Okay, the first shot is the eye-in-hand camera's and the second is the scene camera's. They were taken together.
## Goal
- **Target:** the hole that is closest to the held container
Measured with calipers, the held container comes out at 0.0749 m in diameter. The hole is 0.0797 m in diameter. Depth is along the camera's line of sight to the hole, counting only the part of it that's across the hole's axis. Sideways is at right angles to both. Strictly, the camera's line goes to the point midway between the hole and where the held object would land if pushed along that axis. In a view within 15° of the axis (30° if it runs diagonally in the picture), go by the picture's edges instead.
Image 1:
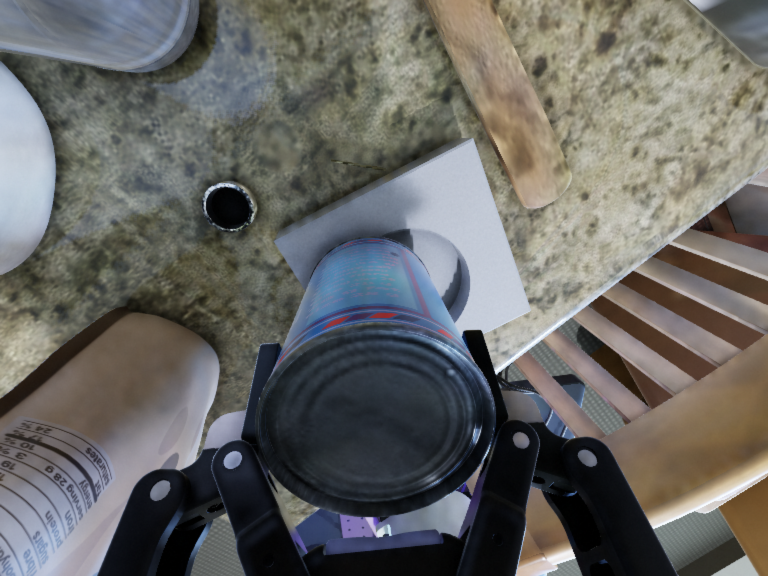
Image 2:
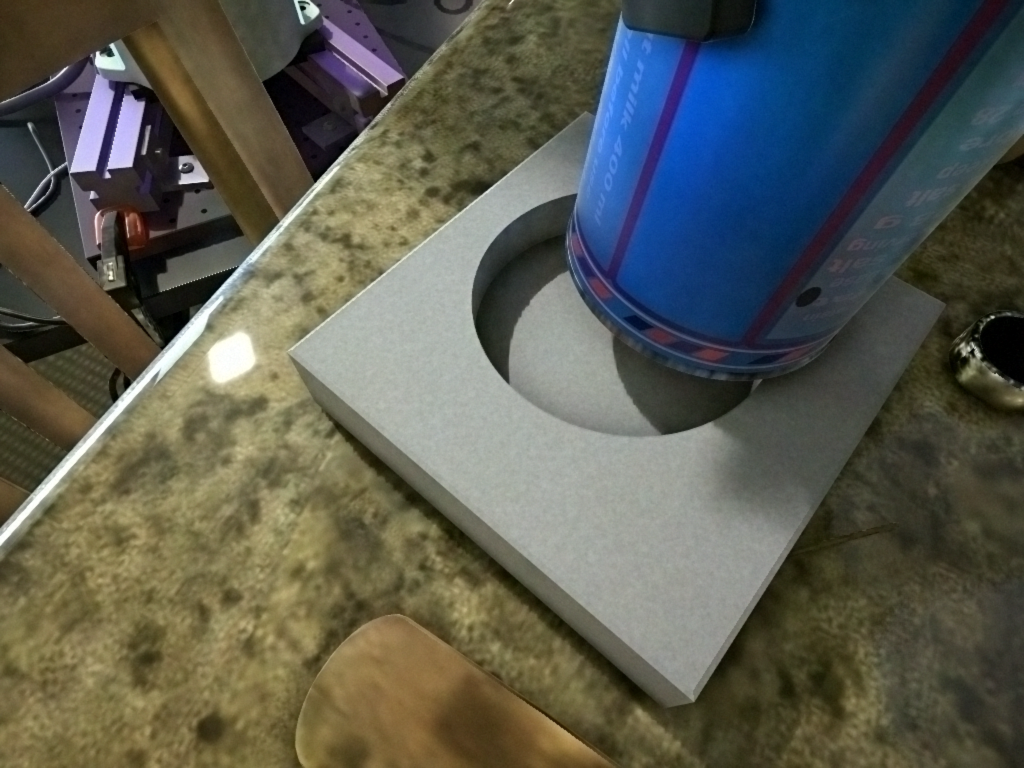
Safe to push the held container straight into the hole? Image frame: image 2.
Not yet. Swing the held container's tail end 4° to the left and 3° toward the viewer, pivoting on its leading end. Move the held container 0.017 m to the left and 0.017 m toward the viewer. Then guide it straight in.
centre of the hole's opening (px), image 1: (408, 291)
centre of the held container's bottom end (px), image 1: (370, 296)
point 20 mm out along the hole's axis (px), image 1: (415, 305)
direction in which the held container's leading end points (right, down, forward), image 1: [-0.05, -0.36, 0.93]
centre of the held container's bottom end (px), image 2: (704, 260)
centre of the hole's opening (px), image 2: (623, 298)
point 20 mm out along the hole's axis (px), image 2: (637, 245)
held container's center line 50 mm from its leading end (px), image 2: (796, 87)
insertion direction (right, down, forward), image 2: [-0.01, 0.50, 0.87]
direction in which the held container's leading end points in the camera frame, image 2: [-0.09, 0.51, 0.85]
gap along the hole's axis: 0.003 m
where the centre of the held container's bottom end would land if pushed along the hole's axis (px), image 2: (701, 269)
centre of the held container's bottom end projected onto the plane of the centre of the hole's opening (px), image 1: (370, 294)
